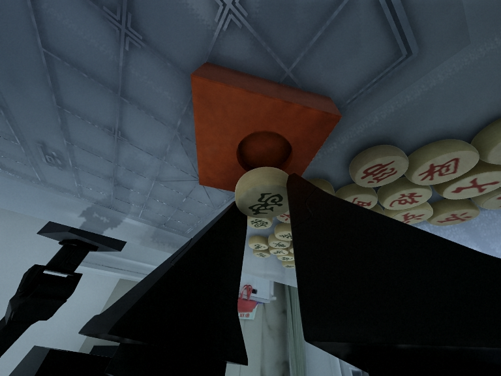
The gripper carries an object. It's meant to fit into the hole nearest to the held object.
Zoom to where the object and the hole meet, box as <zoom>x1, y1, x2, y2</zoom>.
<zoom>200, 110, 340, 250</zoom>
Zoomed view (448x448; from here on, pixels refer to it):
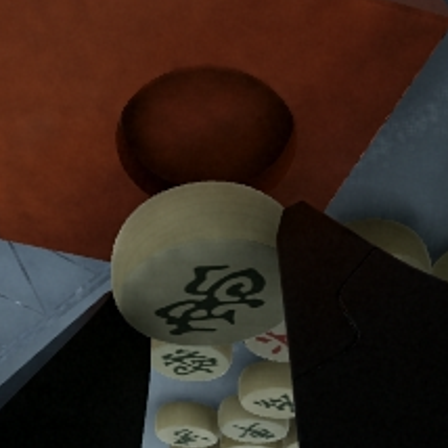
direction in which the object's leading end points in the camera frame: [-0.03, -0.75, 0.66]
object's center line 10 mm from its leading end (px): (209, 286)
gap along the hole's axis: 18.3 mm
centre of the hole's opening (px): (204, 149)
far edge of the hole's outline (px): (201, 212)
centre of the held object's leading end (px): (204, 245)
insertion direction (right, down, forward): [0.10, -0.76, 0.64]
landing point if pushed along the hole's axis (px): (208, 183)
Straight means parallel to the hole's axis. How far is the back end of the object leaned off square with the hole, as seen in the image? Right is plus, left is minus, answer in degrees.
7°
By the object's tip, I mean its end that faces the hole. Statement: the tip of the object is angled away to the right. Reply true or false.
false
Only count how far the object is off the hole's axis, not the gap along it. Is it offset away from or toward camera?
Away
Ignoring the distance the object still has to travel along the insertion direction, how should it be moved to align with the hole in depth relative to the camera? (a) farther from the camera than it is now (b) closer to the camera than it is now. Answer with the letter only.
b
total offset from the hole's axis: 9.5 mm
